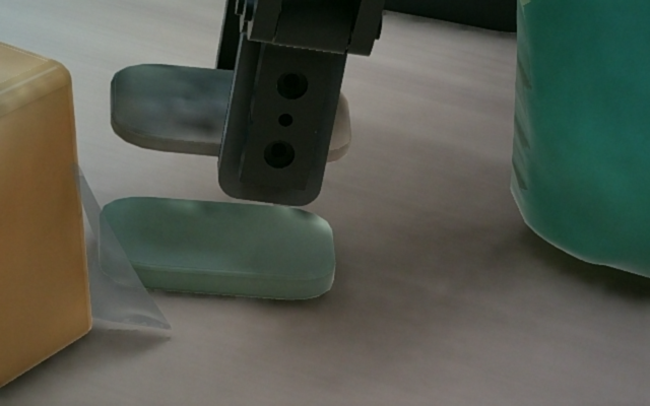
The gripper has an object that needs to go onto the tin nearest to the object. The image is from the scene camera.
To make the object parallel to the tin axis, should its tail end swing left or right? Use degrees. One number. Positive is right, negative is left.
-1.0
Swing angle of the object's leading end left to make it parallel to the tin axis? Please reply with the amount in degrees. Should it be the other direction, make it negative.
-1.0
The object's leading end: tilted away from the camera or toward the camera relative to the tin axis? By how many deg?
3.6° away
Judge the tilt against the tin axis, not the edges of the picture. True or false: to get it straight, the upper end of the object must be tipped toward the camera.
False
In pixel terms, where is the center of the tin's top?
[217, 234]
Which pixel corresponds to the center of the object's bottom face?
[229, 121]
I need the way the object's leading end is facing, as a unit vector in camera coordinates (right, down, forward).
[-0.12, 0.89, 0.44]
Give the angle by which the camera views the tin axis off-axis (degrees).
66.1
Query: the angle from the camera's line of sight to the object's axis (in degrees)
65.2
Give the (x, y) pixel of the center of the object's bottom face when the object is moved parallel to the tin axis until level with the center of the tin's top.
[218, 235]
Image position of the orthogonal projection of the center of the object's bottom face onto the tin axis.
[229, 120]
